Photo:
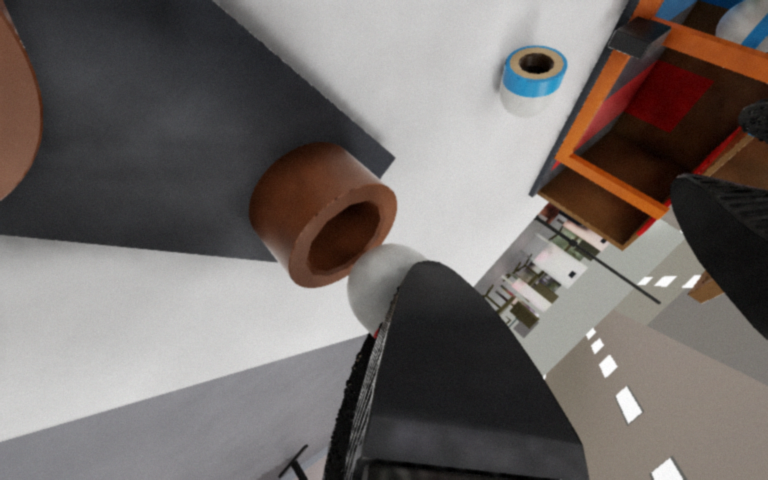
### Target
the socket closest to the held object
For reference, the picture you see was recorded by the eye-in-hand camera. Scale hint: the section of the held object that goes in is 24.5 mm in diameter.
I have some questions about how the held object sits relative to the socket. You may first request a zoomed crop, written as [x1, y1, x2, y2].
[290, 180, 430, 320]
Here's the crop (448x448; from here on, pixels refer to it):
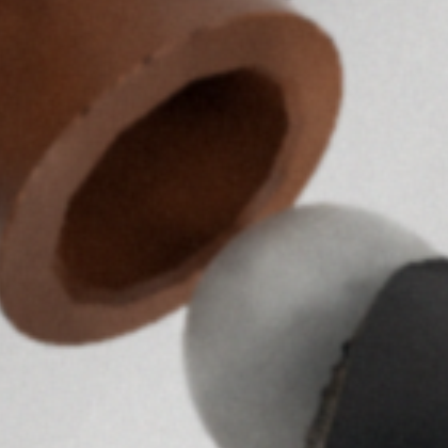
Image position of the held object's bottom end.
[229, 248]
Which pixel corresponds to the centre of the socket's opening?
[187, 192]
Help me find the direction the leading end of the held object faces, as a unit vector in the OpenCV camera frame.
[-0.70, -0.67, 0.27]
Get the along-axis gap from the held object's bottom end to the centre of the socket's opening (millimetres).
8 mm
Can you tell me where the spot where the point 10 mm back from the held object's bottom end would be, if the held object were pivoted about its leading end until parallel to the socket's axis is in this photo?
[296, 319]
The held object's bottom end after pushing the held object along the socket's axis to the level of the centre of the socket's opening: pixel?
[181, 197]
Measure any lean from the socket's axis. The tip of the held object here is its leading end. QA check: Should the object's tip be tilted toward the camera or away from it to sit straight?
The tip should be tilted 10° away from the camera.
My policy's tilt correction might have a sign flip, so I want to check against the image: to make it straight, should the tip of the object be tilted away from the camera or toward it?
The tip should be tilted away from the camera.
